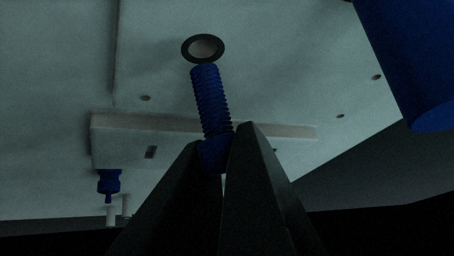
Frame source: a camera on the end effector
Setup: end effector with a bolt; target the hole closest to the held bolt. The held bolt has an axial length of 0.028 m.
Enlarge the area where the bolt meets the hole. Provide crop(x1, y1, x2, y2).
crop(100, 10, 300, 210)
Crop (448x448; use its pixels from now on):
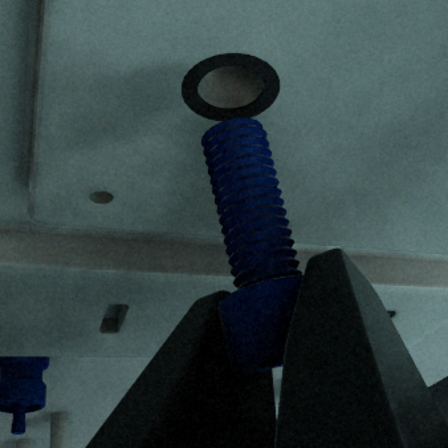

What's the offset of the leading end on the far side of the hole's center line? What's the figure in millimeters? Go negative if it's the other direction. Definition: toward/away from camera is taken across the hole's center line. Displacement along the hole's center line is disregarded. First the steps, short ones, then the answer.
Leading end at (233,134), hole at (231,89)
Gap along the axis ≈ 9.2 mm
Pushed straight in, it lands at (226,77)
Its miss has a component of 12.3 px toward the camera
Scale that way ≈ 5.32 px/mm
Offset = 12.3 / 5.32 = 2.3 mm
Final answer: -2.3

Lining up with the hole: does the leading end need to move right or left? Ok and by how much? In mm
Right, 0.4 mm

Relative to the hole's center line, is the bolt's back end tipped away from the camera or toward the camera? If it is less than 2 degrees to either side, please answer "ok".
Away

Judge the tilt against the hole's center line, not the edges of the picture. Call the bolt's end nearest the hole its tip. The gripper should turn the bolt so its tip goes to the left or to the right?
So the tip goes to the right.

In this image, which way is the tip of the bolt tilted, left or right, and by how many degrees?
Left, 7 degrees
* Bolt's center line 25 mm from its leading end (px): (280,330)
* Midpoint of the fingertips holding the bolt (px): (291,283)
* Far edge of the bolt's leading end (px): (234,149)
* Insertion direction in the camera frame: [-0.12, -0.89, 0.44]
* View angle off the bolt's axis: 64 degrees
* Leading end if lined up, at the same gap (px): (237,145)
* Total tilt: 13 degrees
